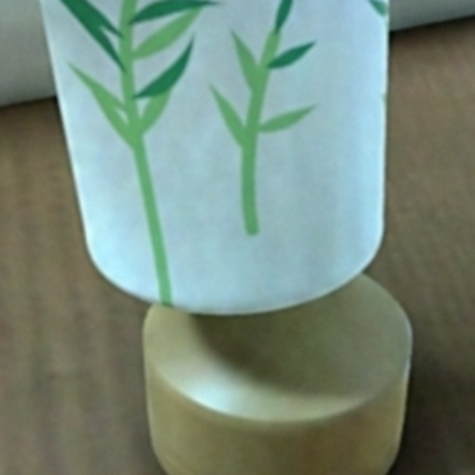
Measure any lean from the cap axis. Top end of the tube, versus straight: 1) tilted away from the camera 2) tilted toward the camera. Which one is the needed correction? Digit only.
2

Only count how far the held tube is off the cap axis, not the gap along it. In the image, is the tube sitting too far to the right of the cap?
No

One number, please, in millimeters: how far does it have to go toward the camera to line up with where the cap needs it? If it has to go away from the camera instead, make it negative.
-2.2 mm

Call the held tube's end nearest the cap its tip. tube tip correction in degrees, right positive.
-3

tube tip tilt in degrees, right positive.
3

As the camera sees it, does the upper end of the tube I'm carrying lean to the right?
No
